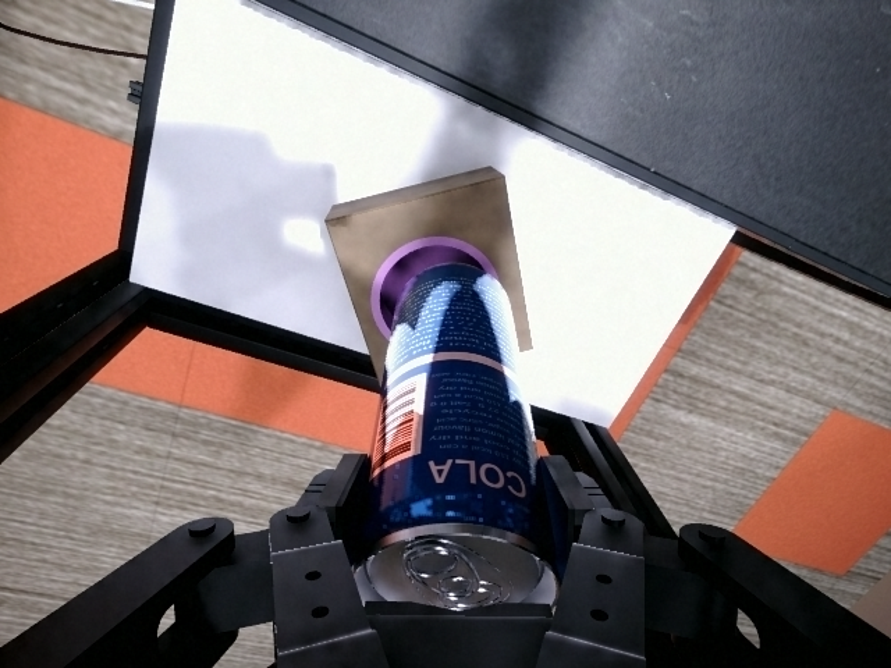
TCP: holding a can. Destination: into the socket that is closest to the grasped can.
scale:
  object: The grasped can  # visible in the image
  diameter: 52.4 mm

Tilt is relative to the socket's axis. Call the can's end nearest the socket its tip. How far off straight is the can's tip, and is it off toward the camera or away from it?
7.6°, toward the camera
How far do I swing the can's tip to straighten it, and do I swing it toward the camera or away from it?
7.6°, away from the camera
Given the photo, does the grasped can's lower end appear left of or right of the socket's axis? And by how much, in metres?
Right, 0.007 m
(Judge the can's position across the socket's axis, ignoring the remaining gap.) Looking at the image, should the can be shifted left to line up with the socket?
Yes
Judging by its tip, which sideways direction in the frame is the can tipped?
Right
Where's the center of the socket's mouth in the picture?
(436, 300)
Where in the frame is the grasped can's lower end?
(452, 306)
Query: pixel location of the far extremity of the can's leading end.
(464, 345)
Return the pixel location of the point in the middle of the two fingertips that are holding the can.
(453, 489)
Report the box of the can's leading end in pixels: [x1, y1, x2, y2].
[402, 261, 503, 346]
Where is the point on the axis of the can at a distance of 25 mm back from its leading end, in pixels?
(453, 337)
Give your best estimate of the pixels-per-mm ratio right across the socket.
2.1
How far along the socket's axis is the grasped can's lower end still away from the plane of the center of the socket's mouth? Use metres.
0.009 m
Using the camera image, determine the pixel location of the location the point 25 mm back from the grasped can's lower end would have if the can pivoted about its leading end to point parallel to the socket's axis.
(459, 329)
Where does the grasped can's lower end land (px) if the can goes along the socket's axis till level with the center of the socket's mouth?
(450, 299)
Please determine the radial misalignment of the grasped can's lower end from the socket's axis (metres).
0.007 m
